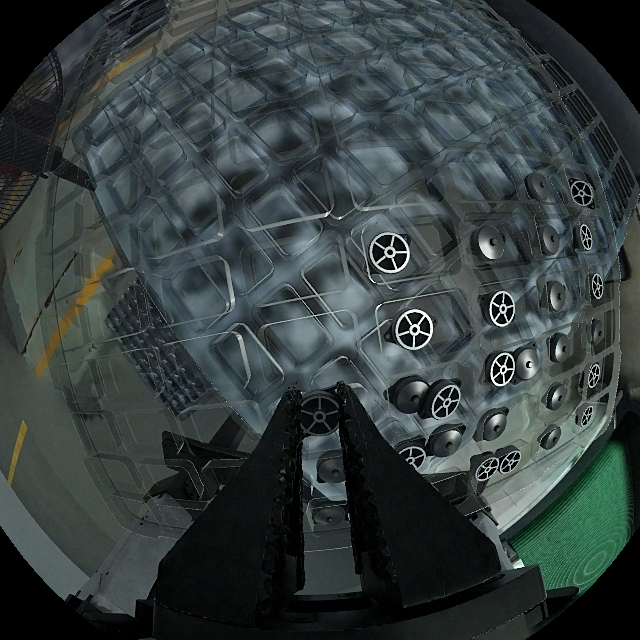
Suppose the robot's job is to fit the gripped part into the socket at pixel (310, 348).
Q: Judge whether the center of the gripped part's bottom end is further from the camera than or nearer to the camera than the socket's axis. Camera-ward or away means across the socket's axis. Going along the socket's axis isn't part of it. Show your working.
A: Leading end at (319, 410), socket at (310, 348)
Gap along the axis ≈ 4.4 mm
Pushed straight in, it lands at (319, 406)
Its miss has a component of 56.9 px further from the camera
Scale that way ≈ 2.29 px/mm
Offset = 56.9 / 2.29 = 24.8 mm
=> Further
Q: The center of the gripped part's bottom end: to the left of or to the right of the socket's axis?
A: Right
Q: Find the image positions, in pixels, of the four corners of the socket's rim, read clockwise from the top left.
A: (253, 326), (356, 306), (366, 370), (267, 387)
